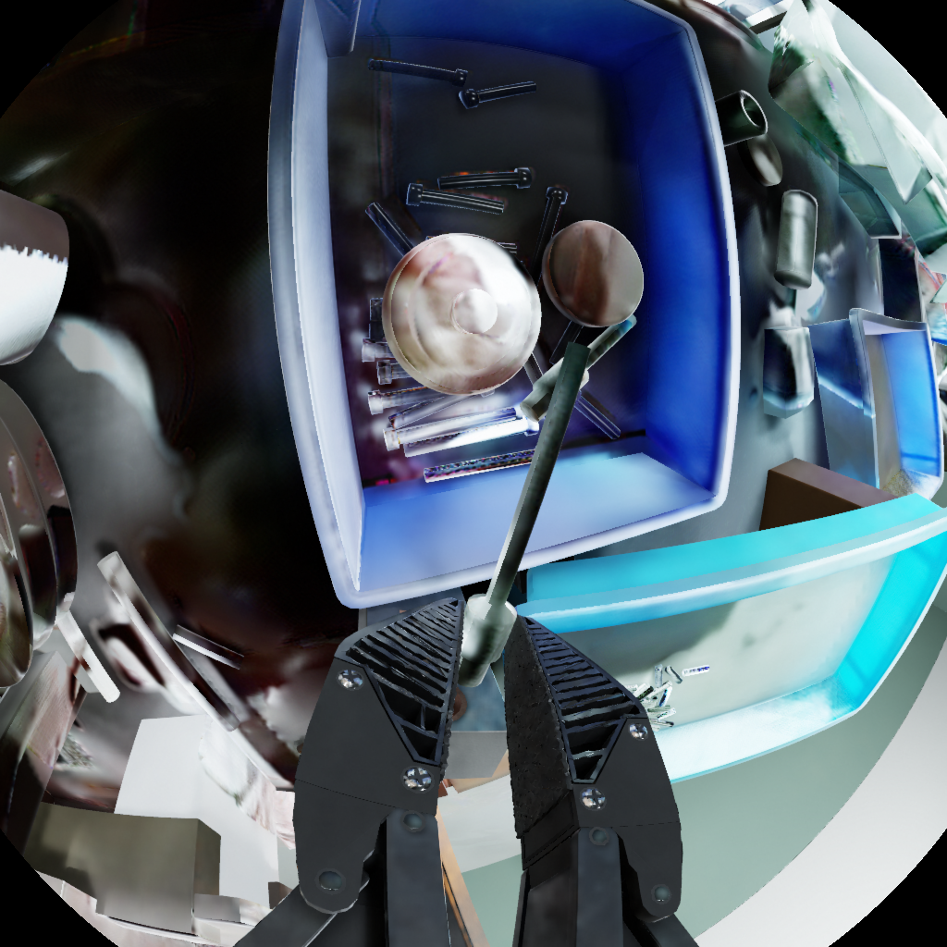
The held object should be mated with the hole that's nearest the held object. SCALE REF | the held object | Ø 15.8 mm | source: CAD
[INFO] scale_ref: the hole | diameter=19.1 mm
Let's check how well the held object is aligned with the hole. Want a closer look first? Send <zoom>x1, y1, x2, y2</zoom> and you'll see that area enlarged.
<zoom>320, 480, 610, 770</zoom>
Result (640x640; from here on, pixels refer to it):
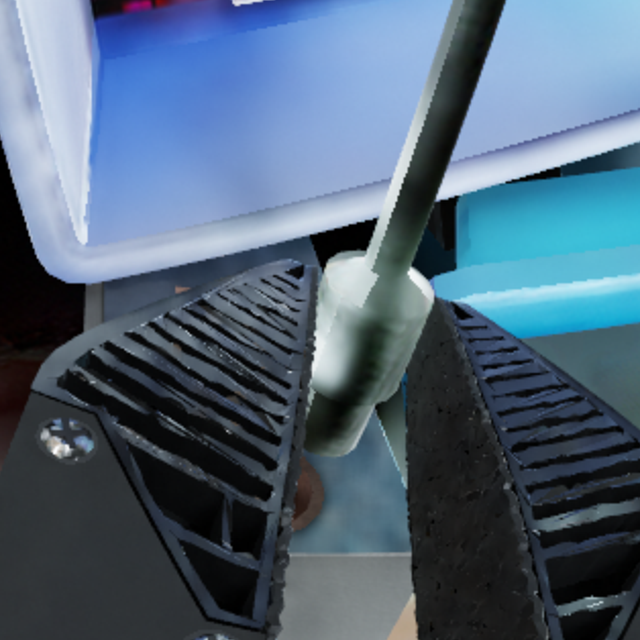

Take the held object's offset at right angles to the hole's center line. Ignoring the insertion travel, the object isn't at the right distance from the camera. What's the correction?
Bring it closer to the camera.

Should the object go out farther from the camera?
No

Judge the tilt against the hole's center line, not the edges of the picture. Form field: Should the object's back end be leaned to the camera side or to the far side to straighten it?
The back end should be leaned 2° to the far side.

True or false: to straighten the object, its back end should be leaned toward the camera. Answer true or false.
false

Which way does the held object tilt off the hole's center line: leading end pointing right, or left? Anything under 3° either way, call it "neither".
neither
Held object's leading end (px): (322, 432)
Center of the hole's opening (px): (251, 481)
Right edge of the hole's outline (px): (312, 501)
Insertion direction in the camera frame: [-0.26, 0.94, 0.22]
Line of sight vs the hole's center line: 46°
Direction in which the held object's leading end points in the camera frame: [-0.27, 0.93, 0.25]
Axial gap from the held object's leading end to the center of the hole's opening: 8 mm
